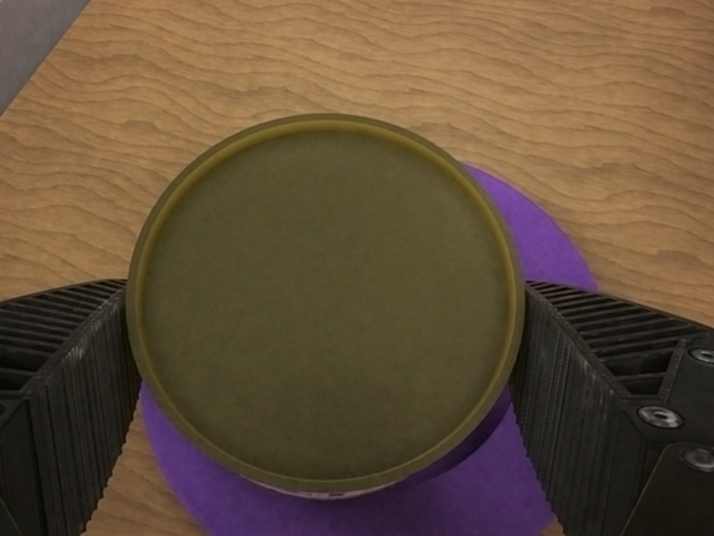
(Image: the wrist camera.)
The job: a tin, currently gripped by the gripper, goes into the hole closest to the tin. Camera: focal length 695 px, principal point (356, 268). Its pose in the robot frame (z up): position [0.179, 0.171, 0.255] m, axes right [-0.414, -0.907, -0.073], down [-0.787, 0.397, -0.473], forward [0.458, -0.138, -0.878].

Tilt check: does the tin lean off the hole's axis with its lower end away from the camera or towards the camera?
away
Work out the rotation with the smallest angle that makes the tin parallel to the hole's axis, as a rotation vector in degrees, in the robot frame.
[-3, 10, 0]
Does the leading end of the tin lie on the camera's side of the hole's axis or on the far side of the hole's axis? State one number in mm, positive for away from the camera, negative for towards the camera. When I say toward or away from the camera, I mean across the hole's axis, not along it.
-3
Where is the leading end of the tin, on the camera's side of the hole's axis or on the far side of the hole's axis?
camera's side
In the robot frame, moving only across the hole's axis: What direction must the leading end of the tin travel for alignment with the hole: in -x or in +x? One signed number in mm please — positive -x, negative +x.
0
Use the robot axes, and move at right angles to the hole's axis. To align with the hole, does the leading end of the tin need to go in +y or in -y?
-y
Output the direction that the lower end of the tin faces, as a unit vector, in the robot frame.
[0.18, 0.05, -0.98]
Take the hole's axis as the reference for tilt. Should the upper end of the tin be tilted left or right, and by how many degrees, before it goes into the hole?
Left, 5 degrees
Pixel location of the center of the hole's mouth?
(371, 336)
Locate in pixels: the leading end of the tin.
(327, 337)
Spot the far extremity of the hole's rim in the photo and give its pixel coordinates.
(343, 213)
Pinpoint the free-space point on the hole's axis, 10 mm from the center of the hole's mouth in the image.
(368, 320)
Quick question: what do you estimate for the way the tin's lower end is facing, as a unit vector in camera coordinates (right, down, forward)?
[-0.04, 0.34, 0.94]
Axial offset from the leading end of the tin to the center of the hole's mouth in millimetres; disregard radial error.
12 mm
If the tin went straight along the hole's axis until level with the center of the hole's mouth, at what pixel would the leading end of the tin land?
(332, 355)
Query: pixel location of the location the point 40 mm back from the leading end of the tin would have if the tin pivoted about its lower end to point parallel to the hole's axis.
(304, 256)
